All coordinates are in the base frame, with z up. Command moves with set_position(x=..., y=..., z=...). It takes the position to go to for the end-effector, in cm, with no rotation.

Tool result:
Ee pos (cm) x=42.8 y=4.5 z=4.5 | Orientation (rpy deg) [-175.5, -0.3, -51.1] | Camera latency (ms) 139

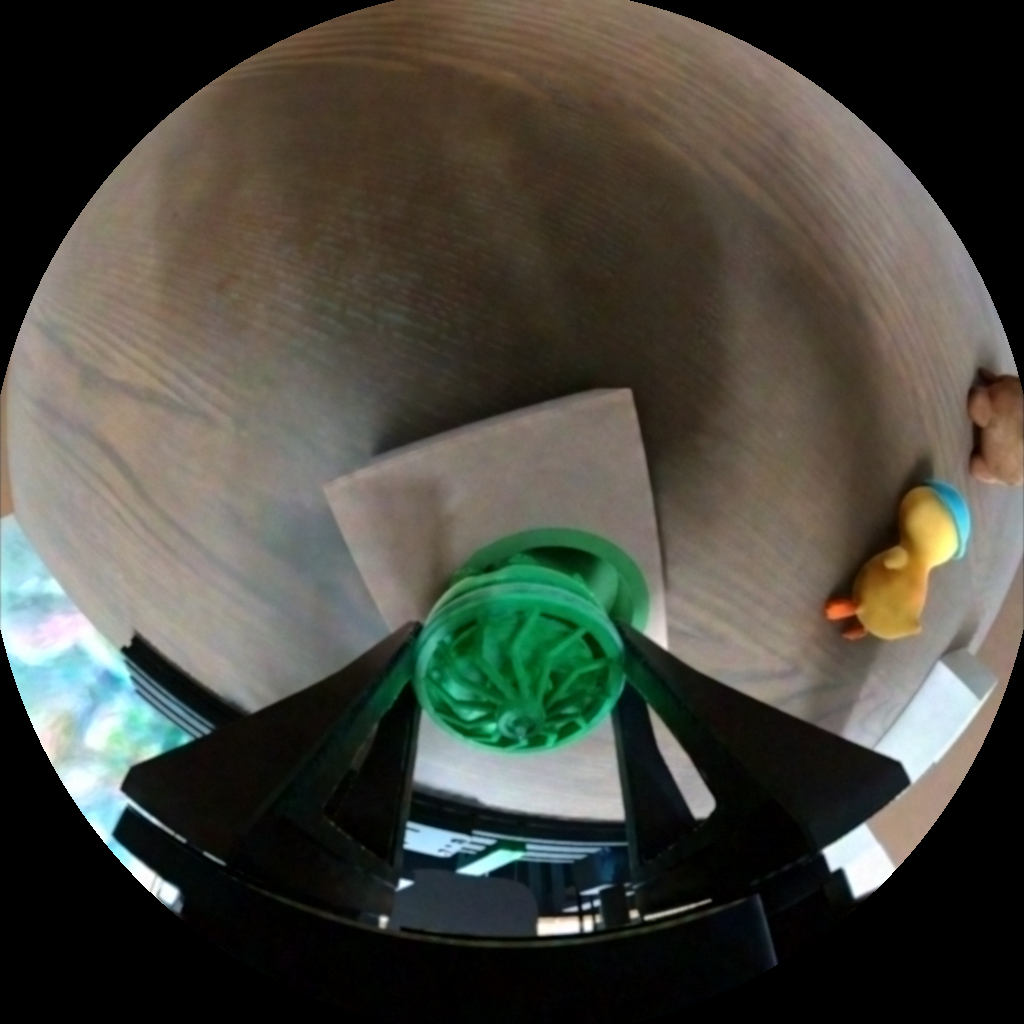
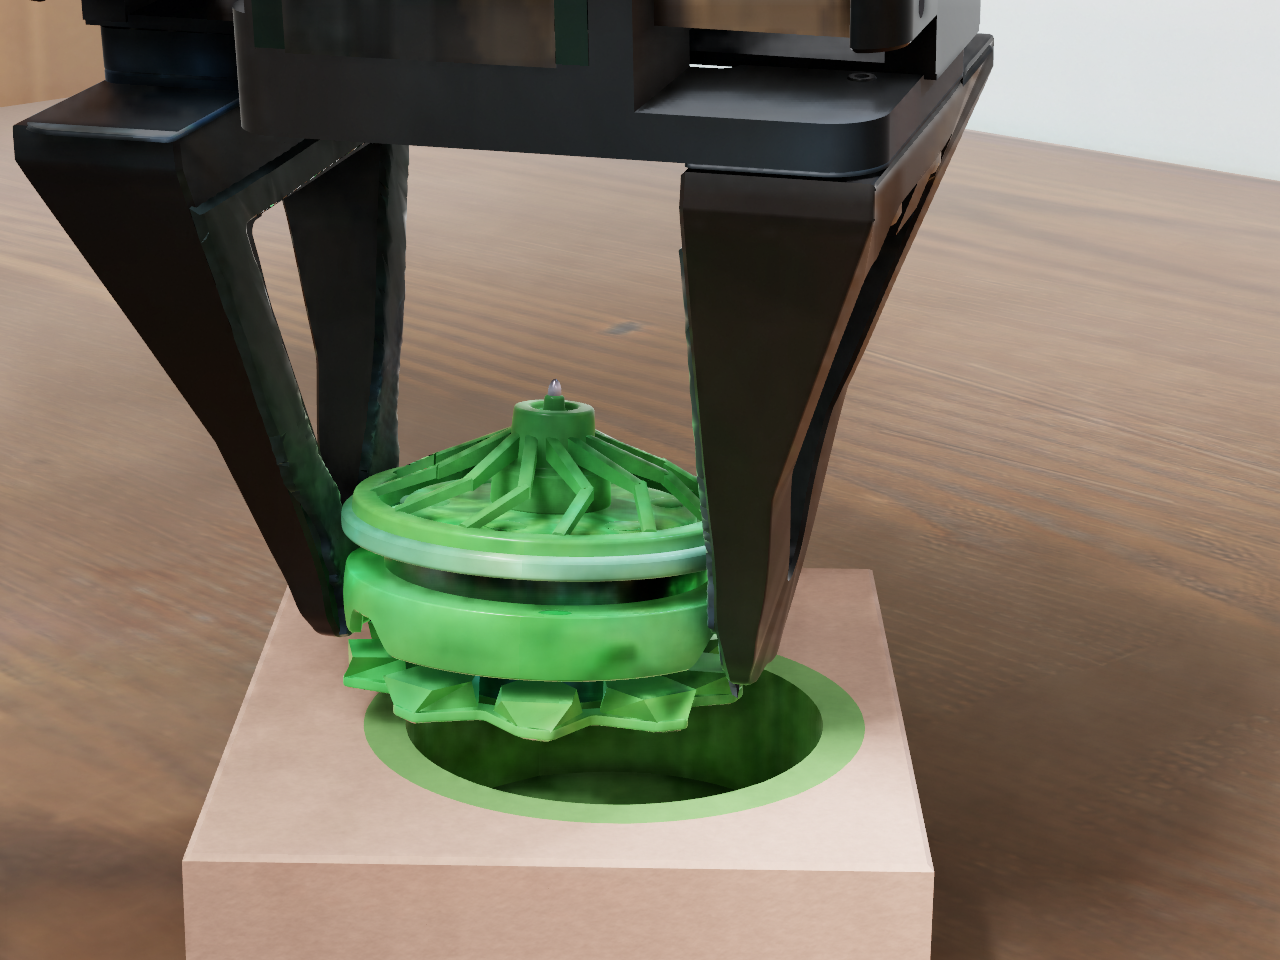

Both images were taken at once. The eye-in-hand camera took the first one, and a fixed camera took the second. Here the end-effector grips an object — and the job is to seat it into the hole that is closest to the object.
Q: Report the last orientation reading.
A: [-175.5, -0.3, -51.1]
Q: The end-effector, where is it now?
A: x=42.8 y=4.5 z=4.5
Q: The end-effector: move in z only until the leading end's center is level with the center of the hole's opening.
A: set_position(x=42.8, y=4.5, z=4.1)
